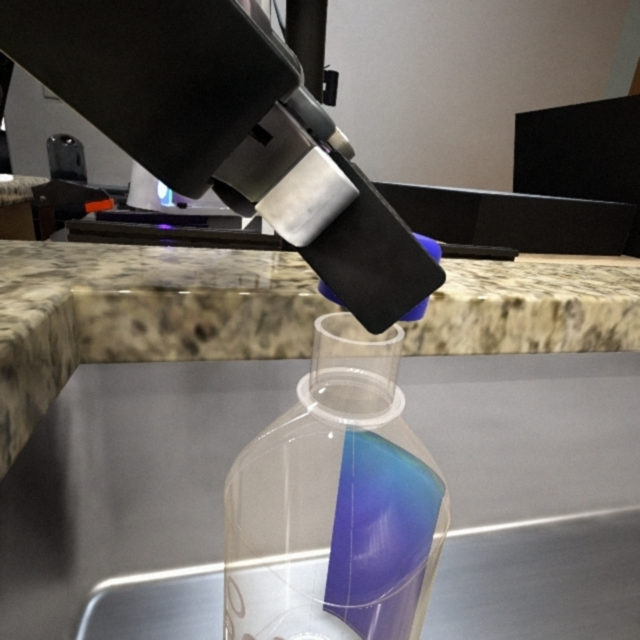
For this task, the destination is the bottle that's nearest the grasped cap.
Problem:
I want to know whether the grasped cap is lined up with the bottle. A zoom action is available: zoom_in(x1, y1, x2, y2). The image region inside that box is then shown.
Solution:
zoom_in(280, 210, 450, 380)
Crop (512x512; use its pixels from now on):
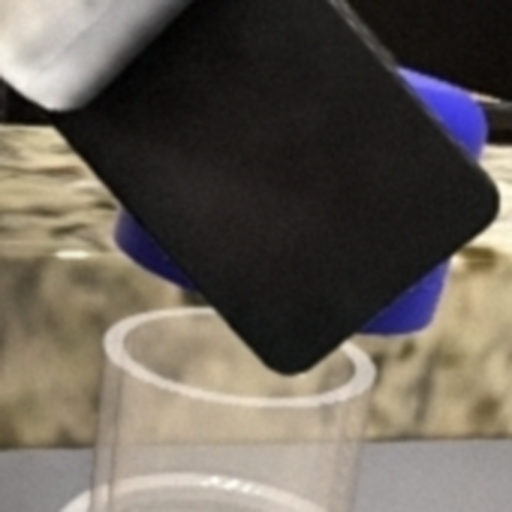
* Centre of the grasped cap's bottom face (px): (270, 274)
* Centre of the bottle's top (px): (238, 352)
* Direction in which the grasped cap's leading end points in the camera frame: [-0.23, 0.92, 0.31]
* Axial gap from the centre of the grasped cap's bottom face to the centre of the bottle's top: 8 mm
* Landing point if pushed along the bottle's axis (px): (260, 352)
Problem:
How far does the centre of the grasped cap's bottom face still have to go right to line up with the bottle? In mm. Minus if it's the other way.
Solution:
-2
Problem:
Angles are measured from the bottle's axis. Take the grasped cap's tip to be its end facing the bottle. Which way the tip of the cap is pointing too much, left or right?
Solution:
It points too much to the left.
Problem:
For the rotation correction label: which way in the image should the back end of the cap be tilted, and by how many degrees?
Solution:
Left, 8°
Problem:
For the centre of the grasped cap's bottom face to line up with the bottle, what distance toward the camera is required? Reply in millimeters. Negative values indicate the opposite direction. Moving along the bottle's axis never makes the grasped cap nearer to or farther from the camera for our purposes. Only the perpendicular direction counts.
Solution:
1
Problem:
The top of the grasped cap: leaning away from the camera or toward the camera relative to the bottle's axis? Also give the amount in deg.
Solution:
Away, 2°
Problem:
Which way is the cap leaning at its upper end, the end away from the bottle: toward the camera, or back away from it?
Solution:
Back away from it
